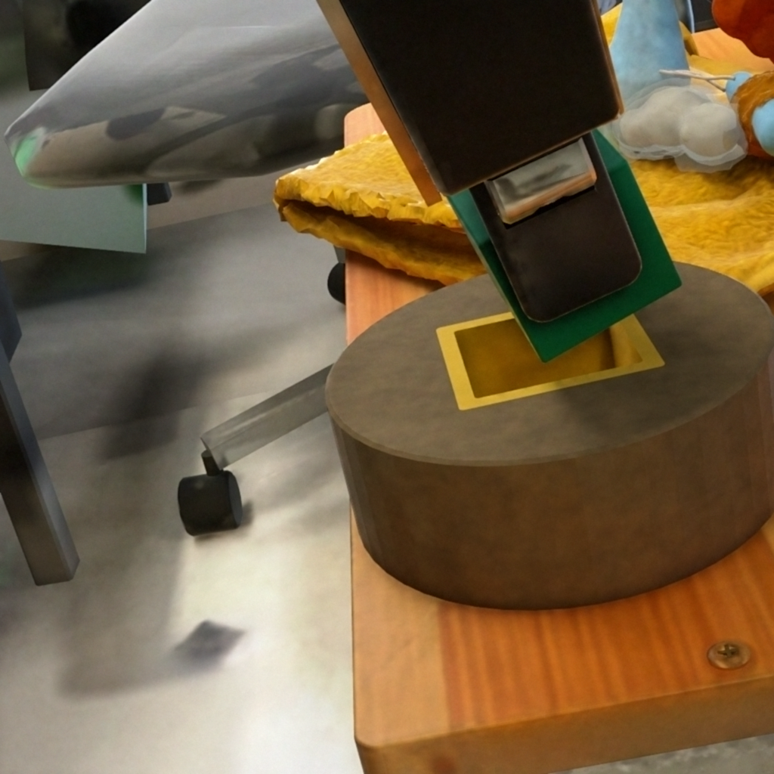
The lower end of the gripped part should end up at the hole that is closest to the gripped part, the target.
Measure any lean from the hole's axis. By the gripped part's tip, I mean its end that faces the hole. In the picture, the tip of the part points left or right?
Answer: right

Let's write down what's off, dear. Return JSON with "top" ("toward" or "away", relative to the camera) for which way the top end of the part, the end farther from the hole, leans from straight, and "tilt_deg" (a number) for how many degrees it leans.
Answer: {"top": "toward", "tilt_deg": 13}

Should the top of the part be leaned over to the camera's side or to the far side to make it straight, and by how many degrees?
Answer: To the far side, 13 degrees.

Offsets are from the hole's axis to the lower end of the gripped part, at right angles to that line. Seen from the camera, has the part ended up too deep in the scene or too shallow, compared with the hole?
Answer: Too deep

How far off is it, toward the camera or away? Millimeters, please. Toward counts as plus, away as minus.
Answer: -1.2 mm

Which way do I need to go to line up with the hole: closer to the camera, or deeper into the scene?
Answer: Closer to the camera.

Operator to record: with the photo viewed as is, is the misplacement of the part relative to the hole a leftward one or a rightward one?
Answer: Rightward

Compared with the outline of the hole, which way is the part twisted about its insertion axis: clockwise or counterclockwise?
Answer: It's twisted counterclockwise.

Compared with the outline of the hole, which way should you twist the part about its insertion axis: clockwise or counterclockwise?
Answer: Twist it clockwise.

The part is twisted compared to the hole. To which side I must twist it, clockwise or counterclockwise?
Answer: Clockwise
